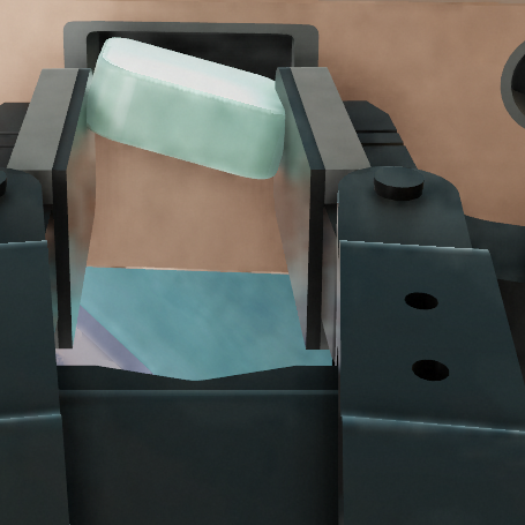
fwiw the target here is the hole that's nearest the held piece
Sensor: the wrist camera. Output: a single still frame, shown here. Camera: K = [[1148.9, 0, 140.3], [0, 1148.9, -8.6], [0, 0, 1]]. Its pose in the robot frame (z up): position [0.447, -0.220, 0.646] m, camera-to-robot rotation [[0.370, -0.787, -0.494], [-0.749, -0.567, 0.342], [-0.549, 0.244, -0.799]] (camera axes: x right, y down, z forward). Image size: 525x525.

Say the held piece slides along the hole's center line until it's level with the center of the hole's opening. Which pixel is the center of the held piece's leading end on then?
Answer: (189, 79)
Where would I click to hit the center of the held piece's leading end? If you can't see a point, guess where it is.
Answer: (187, 88)
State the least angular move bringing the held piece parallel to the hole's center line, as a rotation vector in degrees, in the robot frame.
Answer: [1, -9, -4]
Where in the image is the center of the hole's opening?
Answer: (189, 76)
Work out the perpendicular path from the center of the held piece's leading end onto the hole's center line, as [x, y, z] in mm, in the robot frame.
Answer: [0.5, 0.2, 0.0]
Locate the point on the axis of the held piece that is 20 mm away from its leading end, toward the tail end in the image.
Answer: (188, 119)
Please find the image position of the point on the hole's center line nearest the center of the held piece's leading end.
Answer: (188, 85)
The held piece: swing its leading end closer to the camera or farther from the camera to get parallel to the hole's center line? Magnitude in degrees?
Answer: closer, 10°
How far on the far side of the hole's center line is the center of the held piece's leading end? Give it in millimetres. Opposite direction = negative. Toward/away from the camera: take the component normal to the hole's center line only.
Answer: +0.6
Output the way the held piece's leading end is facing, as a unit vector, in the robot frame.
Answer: [-0.39, 0.38, -0.84]
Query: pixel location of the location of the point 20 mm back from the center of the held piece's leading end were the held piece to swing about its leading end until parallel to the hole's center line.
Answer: (178, 143)
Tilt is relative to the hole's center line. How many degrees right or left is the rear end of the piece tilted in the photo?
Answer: 2° right.
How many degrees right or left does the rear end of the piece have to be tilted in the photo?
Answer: 2° left.
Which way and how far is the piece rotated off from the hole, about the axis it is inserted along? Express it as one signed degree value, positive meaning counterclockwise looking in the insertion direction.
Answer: -16°
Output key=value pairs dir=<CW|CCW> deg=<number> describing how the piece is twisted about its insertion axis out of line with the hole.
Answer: dir=CW deg=16
